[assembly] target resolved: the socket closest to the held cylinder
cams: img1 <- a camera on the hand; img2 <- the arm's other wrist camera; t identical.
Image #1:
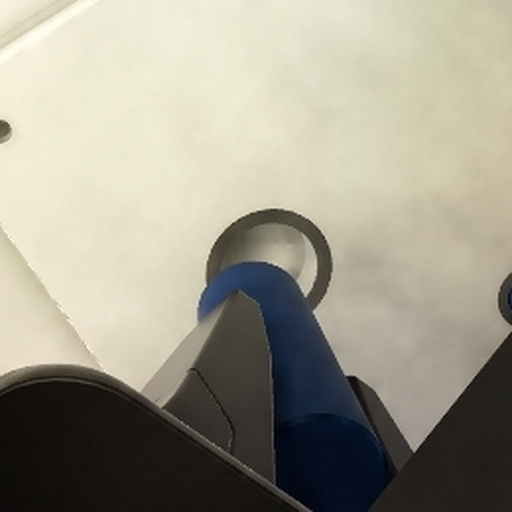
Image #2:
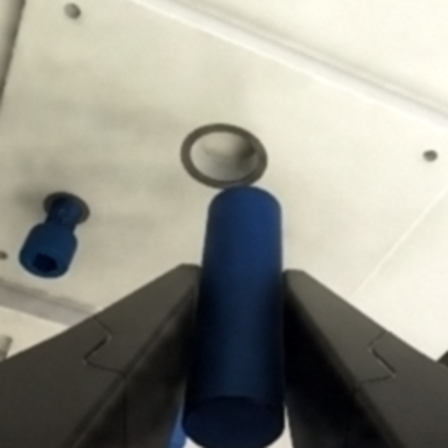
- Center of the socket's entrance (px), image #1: (269, 271)
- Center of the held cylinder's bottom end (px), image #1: (251, 311)
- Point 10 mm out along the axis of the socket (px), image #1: (284, 292)
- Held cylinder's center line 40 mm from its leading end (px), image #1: (300, 443)
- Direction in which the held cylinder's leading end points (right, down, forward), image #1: [-0.11, -0.25, 0.96]
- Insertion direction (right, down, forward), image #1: [-0.19, -0.24, 0.95]
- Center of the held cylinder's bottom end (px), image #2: (245, 212)
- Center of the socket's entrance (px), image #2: (223, 158)
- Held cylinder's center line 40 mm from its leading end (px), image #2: (235, 376)
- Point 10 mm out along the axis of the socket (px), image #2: (218, 185)
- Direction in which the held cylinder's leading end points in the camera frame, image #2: [0.00, -0.55, 0.84]
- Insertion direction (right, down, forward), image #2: [0.06, -0.59, 0.81]
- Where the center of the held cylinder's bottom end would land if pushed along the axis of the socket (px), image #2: (253, 150)
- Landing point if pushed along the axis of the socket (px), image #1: (223, 264)
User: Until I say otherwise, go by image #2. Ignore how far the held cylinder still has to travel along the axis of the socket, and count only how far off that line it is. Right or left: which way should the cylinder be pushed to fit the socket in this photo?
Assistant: It should be pushed to the left.
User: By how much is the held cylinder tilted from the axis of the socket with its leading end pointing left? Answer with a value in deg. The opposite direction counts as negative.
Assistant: 3
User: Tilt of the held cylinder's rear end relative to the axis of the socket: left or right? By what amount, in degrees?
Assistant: Right, 3°
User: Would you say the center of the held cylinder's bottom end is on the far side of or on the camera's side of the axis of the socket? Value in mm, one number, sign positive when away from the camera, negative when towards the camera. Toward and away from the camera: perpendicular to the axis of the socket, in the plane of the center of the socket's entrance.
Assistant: -4
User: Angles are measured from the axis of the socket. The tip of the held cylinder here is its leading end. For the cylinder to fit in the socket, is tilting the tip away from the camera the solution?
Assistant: No
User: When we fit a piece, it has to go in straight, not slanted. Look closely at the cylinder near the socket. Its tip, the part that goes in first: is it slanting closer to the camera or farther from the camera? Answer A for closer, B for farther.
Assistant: B
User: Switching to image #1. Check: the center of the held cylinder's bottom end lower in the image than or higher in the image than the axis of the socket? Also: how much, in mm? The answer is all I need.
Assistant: Higher, 2 mm
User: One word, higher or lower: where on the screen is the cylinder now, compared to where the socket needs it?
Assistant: higher
